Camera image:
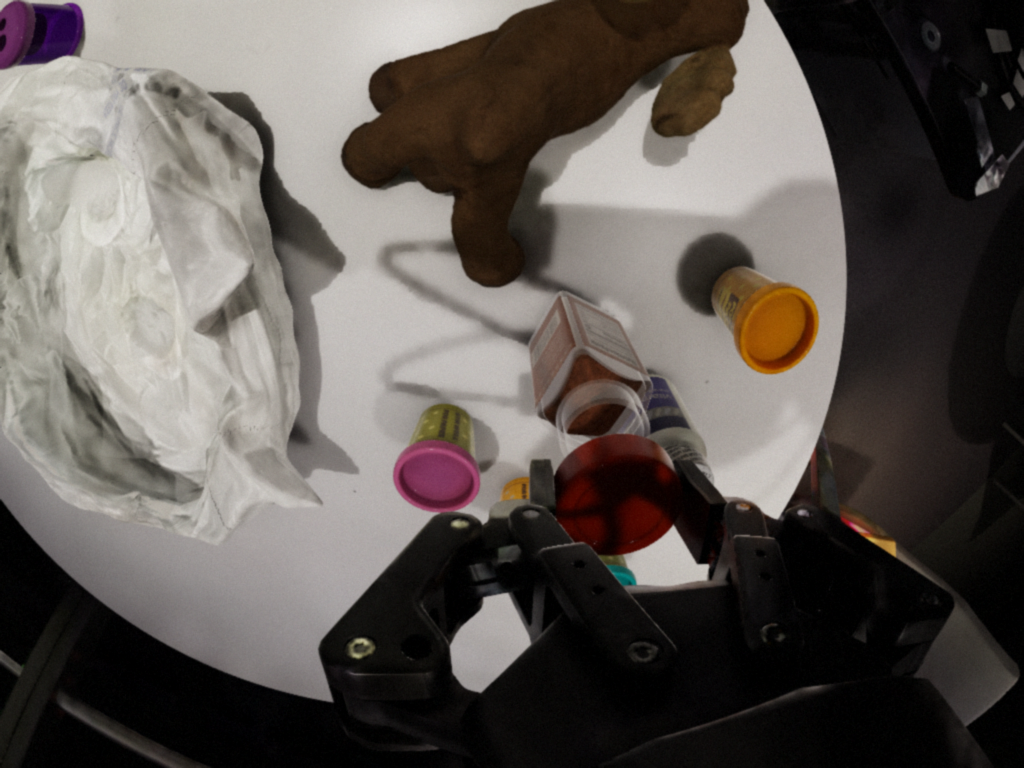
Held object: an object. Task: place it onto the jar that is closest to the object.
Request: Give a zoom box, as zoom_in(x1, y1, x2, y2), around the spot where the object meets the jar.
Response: zoom_in(510, 350, 740, 580)
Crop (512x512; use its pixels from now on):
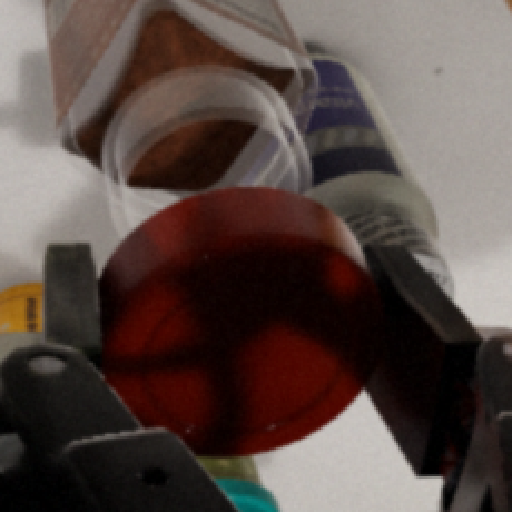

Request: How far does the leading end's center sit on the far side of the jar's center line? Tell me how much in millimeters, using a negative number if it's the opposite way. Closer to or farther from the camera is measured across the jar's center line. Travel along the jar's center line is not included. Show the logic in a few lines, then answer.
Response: Leading end at [231, 303], jar at [212, 195]
Gap along the axis ≈ 31.9 mm
Pushed straight on, it lands at [199, 184]
Its miss has a component of 14.1 px closer to the camera
Scale that way ≈ 4.29 px/mm
Offset = 14.1 / 4.29 = 3.3 mm
Final answer: -3.3

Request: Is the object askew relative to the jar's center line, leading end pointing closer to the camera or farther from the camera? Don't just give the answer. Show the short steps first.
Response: If it were straight, the object would be seen about 44° from end-on
It's seen about 40° from end-on
Its tail end leans 44 - 40 = 4° closer to the camera, so its leading end points farther from the camera
Final answer: farther

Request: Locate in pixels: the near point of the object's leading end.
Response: [200, 191]

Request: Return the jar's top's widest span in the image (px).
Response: 206

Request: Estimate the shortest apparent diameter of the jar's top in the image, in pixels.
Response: 161

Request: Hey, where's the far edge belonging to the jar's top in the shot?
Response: [232, 269]

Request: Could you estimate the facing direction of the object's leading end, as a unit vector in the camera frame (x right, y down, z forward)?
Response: [0.02, -0.44, 0.90]

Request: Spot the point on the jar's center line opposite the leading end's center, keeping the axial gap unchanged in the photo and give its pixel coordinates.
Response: [245, 314]
